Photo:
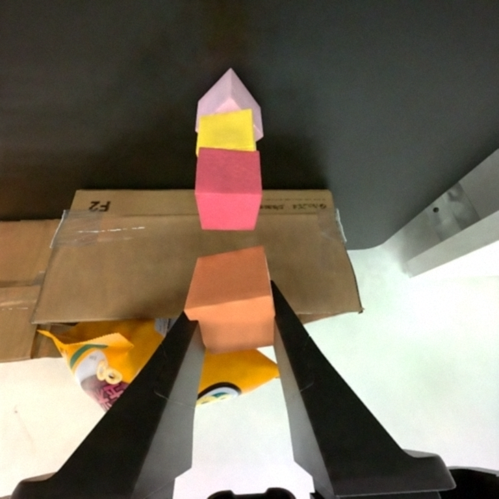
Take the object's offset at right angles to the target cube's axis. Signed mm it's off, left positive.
-4.9 mm

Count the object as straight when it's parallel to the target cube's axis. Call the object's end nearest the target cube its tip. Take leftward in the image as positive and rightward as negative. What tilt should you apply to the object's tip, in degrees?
1.7°

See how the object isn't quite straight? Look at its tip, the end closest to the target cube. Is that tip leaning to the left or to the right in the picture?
Right

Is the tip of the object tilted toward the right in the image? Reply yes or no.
yes

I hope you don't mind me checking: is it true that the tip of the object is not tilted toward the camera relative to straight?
Yes

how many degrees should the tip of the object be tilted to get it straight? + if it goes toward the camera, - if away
+29.7°

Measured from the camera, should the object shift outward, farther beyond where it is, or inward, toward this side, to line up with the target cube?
Inward

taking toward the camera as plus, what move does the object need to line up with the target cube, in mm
+9.4 mm

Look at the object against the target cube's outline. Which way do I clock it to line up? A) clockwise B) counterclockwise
A

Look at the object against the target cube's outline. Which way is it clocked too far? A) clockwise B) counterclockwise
B

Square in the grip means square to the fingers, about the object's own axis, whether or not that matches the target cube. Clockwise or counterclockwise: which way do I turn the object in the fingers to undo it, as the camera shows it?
clockwise

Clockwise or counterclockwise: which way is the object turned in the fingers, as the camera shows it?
counterclockwise
